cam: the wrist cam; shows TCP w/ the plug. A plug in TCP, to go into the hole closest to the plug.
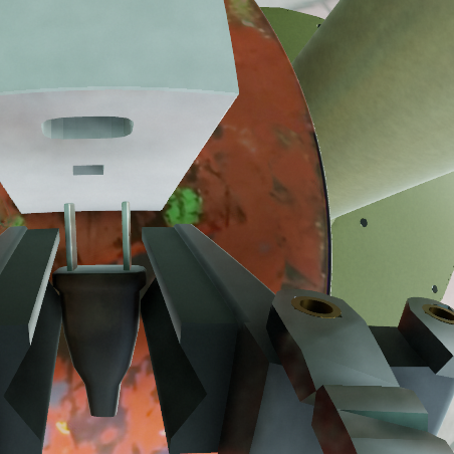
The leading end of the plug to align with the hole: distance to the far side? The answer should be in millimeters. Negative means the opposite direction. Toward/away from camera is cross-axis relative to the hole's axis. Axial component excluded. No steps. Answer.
4.4
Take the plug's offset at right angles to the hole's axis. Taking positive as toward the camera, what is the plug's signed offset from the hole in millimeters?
+4.4 mm
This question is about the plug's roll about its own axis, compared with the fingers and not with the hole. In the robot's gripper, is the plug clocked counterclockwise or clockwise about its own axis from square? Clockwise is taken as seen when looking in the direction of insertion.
Counterclockwise
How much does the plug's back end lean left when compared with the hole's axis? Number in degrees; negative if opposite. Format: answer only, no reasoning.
-1
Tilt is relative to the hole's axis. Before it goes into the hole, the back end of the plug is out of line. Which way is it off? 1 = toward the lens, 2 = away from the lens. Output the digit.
2
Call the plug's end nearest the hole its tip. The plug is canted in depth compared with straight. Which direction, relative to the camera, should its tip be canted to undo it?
Away from the camera
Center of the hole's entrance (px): (87, 128)
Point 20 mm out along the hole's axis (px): (89, 202)
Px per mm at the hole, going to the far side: 1.6
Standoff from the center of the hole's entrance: 21.0 mm
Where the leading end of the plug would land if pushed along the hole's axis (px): (94, 120)
